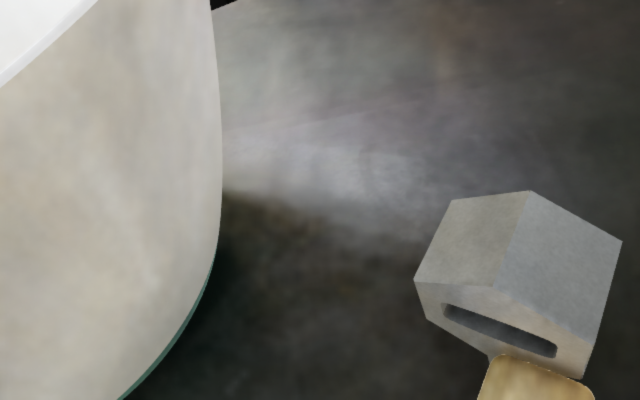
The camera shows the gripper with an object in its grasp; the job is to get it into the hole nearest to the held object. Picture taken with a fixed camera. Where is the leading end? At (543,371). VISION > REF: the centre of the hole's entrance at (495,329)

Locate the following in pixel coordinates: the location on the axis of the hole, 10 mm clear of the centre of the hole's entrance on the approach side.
(482,365)

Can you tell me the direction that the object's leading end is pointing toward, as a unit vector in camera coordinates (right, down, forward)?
[0.48, -0.77, 0.42]

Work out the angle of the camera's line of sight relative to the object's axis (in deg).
72

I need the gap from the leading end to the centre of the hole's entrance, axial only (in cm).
0.10

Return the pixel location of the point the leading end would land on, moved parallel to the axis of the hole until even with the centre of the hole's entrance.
(544,368)

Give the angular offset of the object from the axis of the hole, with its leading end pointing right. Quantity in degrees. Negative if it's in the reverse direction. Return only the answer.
-1

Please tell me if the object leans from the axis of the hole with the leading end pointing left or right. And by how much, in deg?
1 deg left

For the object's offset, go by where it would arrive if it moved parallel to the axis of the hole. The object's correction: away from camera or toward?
Toward the camera.

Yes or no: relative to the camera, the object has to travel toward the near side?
Yes

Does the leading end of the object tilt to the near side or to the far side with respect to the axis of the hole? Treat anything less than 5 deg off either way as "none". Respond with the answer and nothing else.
none

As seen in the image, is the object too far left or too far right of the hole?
Too far right

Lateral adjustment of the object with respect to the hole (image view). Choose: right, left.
Left
